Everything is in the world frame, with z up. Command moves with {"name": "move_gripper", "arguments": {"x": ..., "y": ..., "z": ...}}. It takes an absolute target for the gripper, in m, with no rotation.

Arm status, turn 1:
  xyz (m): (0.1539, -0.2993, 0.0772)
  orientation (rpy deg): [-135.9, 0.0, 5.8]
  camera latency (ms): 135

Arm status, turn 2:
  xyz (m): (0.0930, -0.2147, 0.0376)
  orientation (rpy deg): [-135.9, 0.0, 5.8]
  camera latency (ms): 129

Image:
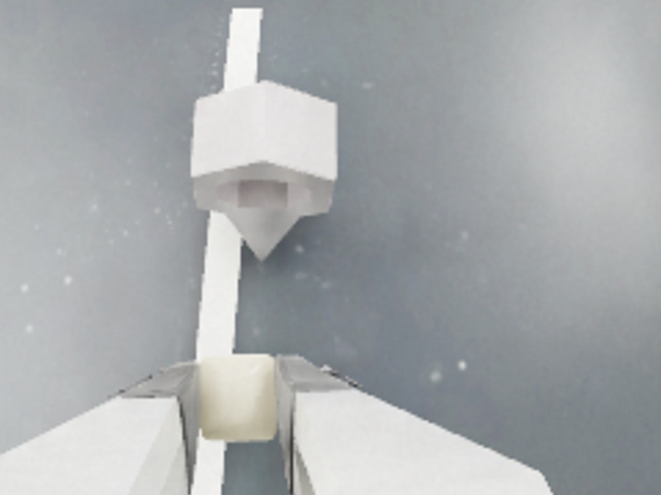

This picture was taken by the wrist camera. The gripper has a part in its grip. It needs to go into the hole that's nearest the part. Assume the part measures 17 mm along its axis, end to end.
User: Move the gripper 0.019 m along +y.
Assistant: {"name": "move_gripper", "arguments": {"x": 0.0930, "y": -0.1957, "z": 0.0376}}
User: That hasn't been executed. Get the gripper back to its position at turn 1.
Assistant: {"name": "move_gripper", "arguments": {"x": 0.1539, "y": -0.2993, "z": 0.0772}}
